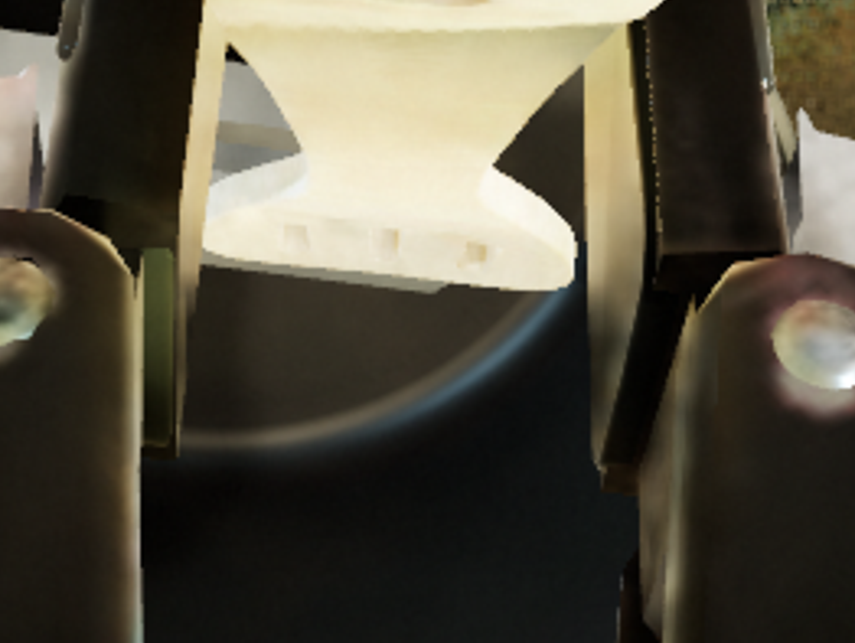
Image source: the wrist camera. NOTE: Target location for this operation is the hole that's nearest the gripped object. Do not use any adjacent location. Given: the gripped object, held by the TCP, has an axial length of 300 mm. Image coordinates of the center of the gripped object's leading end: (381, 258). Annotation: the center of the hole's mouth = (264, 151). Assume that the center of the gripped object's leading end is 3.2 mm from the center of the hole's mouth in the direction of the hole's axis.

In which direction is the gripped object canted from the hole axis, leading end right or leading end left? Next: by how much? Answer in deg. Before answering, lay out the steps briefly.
Leading end at (381, 258)
50 mm back along its center line: (384, 235)
If it were straight, that would be at (435, 219)
The difference has a component of 49.6 px left
At about 6.59 px/mm, that's 49.6 / 6.59 = 7.5 mm
Its rear end leans asin(7.5 / 50) = 9° that way, so its leading end points right
Answer: 9° right
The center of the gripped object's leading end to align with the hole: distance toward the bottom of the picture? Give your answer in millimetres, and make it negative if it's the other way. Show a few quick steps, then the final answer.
Leading end at (381, 258), hole at (264, 151)
Gap along the axis ≈ 3.2 mm
Pushed straight in, it lands at (378, 260)
Its miss has a component of 105.5 px toward the bottom of the picture
Scale that way ≈ 5.8 px/mm
Offset = 105.5 / 5.8 = 18.2 mm
Answer: -18.2
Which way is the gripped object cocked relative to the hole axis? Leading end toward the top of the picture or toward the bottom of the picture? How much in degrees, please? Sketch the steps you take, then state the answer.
Leading end at (381, 258)
50 mm back along its center line: (384, 235)
If it were straight, that would be at (435, 219)
The difference has a component of 16.9 px toward the bottom of the picture
At about 6.69 px/mm, that's 16.9 / 6.69 = 2.5 mm
Its rear end leans asin(2.5 / 50) = 3° that way, so its leading end points toward the top of the picture
Answer: 3° up
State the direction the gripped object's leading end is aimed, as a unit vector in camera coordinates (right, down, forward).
[-0.06, 0.21, 0.98]
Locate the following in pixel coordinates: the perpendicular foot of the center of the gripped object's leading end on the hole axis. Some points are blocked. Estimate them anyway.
(267, 148)
